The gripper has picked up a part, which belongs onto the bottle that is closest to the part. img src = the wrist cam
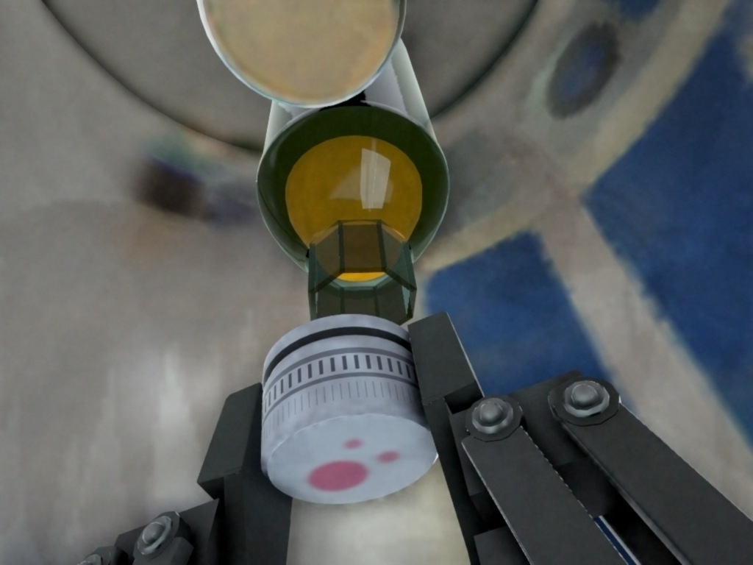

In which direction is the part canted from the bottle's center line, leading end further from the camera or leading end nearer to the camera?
further
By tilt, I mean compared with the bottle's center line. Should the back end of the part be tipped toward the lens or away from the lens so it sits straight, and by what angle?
Away from the lens, 5.3°
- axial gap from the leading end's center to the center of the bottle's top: 15.7 mm
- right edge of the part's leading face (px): [421, 361]
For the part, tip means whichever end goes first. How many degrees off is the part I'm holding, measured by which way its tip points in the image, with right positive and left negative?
-4.1°
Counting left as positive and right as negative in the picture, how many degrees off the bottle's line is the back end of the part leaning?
-4.1°
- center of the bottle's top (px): [362, 305]
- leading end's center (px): [343, 370]
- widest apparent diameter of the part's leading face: 159 px
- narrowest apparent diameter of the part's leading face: 101 px
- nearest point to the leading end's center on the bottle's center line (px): [367, 369]
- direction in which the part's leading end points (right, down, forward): [-0.14, -0.65, 0.75]
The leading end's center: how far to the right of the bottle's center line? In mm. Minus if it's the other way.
-4.3
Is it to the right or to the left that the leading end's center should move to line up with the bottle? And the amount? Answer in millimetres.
4.3 mm right
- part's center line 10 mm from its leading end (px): [349, 417]
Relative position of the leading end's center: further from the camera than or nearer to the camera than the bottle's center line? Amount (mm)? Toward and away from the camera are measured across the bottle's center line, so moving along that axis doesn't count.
0.2 mm nearer
